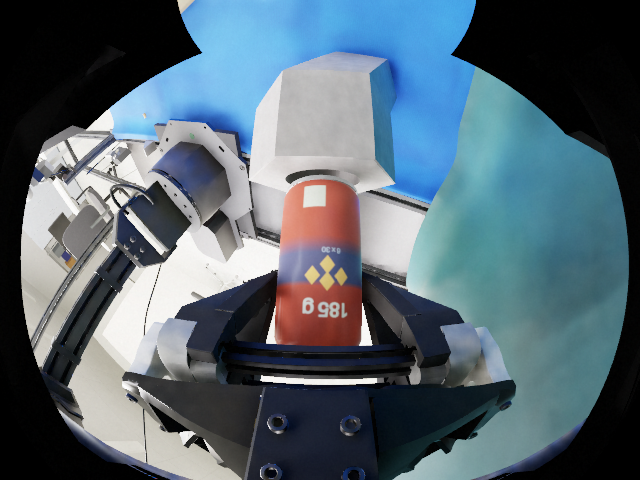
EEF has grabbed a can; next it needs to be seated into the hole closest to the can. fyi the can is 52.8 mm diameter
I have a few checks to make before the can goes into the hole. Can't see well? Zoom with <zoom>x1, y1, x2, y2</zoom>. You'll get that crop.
<zoom>180, 110, 490, 420</zoom>
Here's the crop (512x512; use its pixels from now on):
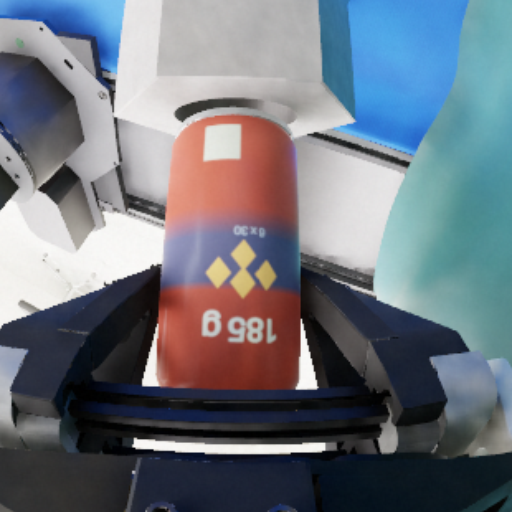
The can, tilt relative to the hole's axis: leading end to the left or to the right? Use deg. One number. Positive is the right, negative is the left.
1
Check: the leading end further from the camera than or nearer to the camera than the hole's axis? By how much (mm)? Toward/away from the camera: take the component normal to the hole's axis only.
Unclear from this view: probably between 10.0 mm nearer and 2.0 mm further. A closer look or another angle would help.
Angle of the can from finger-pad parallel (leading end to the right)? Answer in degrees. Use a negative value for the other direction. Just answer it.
0
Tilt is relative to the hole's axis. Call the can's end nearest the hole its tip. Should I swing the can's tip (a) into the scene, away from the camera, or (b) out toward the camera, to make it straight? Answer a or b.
b
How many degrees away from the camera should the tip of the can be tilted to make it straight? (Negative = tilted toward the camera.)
-18°
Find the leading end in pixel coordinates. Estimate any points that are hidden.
(234, 140)
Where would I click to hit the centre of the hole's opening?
(235, 116)
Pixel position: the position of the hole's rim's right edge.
(296, 118)
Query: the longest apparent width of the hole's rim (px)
124
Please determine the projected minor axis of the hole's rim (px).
33
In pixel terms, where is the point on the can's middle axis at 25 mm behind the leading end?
(233, 193)
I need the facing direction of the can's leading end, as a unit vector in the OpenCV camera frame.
[0.03, -0.94, 0.33]
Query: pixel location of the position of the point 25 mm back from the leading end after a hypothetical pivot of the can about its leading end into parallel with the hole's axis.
(233, 197)
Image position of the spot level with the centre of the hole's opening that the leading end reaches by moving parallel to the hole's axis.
(234, 117)
